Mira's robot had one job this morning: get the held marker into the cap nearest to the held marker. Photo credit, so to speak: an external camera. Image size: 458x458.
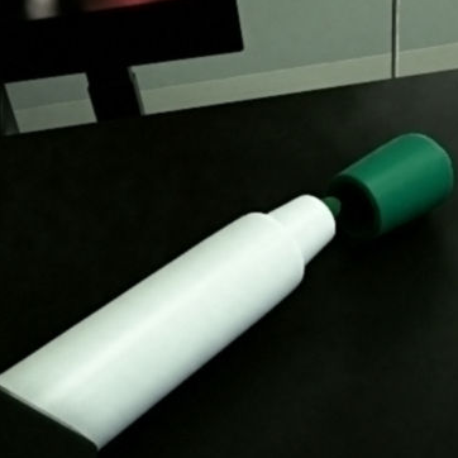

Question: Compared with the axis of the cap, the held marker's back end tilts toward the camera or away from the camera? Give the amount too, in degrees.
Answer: Toward, 8°
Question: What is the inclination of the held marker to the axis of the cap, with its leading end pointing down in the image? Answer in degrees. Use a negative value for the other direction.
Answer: -6
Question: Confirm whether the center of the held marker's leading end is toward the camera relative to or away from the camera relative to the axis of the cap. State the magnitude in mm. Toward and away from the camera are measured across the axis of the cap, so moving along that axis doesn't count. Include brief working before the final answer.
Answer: Leading end at x=335, y=203, cap at x=351, y=208
Gap along the axis ≈ 2.6 mm
Pushed straight in, it lands at x=344, y=198
Its miss has a component of 1.8 px away from the camera
Scale that way ≈ 2.74 px/mm
Offset = 1.8 / 2.74 = 0.7 mm
Answer: Away, 0.7 mm
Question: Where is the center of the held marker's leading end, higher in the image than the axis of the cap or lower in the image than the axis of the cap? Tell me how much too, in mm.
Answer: Higher, 2.7 mm
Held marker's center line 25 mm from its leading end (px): x=257, y=261
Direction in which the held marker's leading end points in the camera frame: [0.65, -0.47, 0.60]
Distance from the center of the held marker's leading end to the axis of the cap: 2.8 mm
